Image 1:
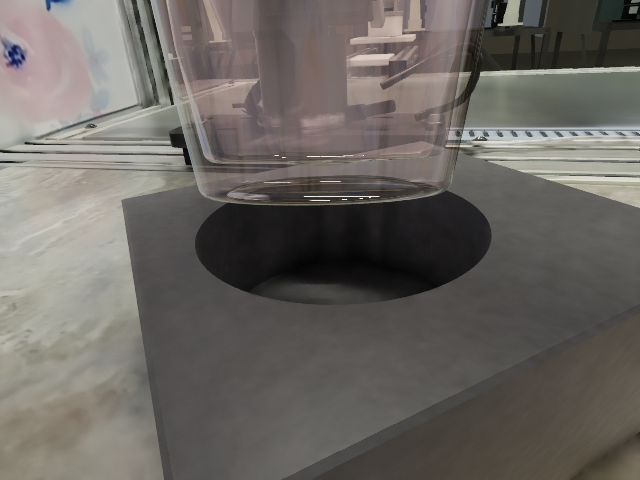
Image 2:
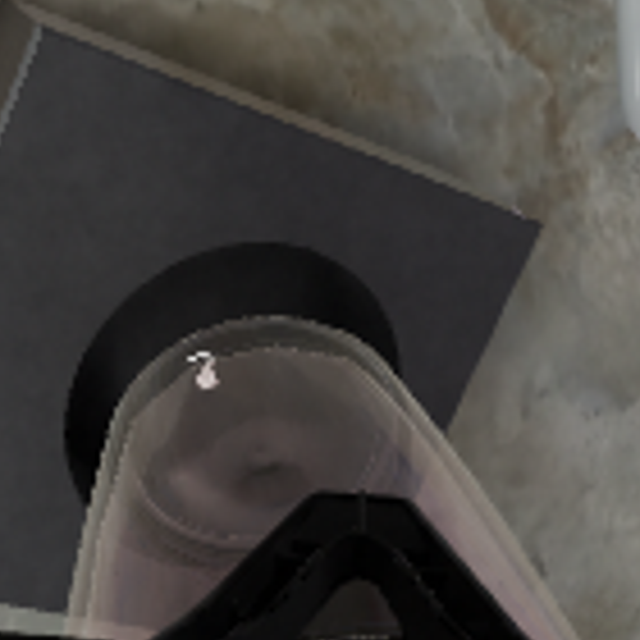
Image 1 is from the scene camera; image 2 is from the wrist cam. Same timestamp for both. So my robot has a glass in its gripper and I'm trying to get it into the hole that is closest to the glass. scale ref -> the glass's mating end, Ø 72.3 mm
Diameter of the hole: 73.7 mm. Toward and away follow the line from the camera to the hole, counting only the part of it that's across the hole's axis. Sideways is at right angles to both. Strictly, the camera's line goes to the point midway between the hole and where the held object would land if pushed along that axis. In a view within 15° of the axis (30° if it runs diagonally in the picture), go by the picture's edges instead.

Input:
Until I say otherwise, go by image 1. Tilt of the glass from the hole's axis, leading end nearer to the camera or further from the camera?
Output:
Nearer

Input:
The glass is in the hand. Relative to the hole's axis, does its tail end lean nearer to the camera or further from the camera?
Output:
Further

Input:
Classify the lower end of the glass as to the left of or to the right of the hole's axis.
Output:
Left

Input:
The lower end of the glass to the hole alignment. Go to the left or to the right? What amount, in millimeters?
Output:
4 mm right

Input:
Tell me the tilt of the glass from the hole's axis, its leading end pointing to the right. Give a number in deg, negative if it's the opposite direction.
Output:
-1.4

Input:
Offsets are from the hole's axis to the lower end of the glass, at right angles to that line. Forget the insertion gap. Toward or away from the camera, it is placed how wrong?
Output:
Too far away from the camera

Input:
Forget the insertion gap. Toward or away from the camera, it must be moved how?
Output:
Toward the camera

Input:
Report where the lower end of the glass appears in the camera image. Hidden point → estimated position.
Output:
(324, 191)

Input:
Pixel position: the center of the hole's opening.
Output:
(339, 220)

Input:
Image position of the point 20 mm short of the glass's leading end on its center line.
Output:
(322, 110)

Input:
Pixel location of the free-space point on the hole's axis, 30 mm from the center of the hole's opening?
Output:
(335, 100)

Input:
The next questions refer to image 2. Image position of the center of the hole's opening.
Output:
(240, 410)

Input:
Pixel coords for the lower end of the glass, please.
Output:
(259, 442)

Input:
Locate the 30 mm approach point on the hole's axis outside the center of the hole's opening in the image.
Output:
(295, 482)

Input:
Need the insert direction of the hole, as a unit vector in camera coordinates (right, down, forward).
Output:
[-0.34, -0.28, 0.90]

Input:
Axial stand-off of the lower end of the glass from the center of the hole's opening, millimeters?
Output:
8 mm

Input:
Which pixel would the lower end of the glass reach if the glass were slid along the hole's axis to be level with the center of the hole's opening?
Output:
(246, 425)

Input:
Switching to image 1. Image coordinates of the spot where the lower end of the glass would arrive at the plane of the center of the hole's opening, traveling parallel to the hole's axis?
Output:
(326, 219)
